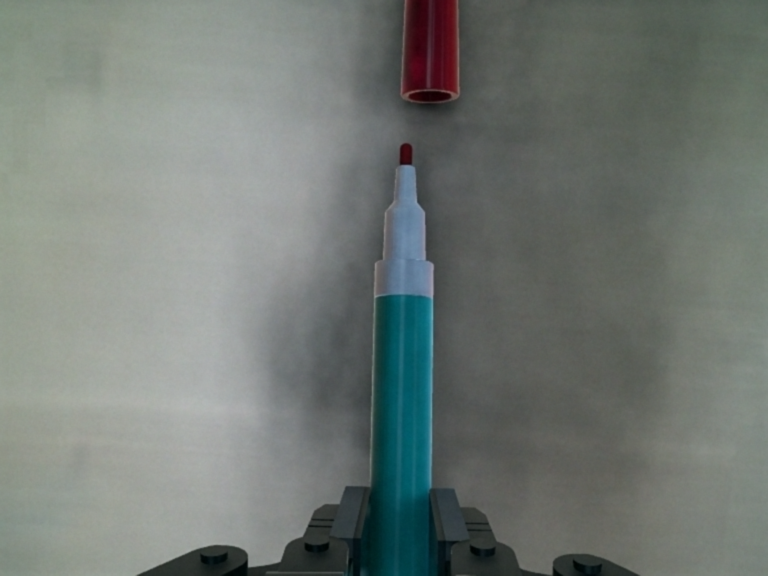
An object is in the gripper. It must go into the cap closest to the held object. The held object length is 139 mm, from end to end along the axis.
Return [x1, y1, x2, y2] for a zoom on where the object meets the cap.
[300, 50, 560, 310]
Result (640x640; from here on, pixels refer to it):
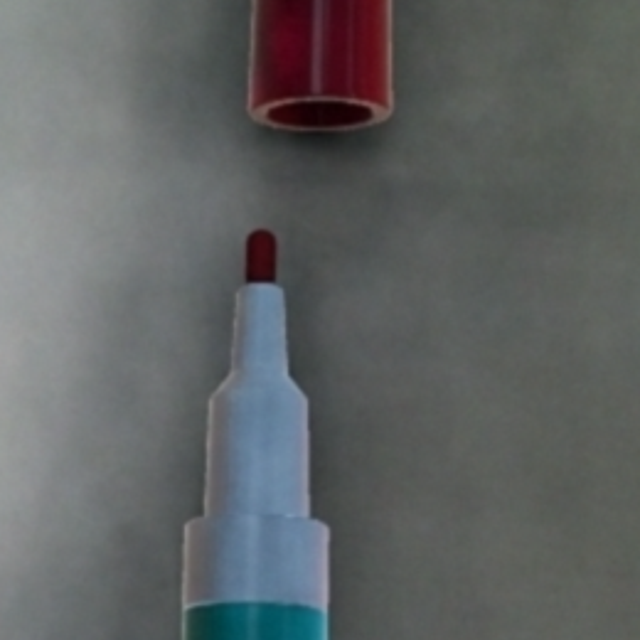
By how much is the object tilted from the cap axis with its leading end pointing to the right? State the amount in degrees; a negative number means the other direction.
0
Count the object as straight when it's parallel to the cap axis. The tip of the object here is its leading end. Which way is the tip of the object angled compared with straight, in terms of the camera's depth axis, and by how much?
Away from the camera, 12°
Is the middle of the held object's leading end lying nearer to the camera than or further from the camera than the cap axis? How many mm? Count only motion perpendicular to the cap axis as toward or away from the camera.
Nearer, 6.1 mm
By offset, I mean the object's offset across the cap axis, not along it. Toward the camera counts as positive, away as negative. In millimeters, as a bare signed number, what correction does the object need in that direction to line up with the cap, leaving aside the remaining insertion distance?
-6.1
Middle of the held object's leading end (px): (261, 230)
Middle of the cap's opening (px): (319, 114)
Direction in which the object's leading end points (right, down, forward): [0.02, -0.99, 0.14]
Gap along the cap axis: 14.5 mm
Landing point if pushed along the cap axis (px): (263, 101)
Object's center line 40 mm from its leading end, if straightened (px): (256, 580)
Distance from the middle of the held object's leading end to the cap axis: 8.9 mm
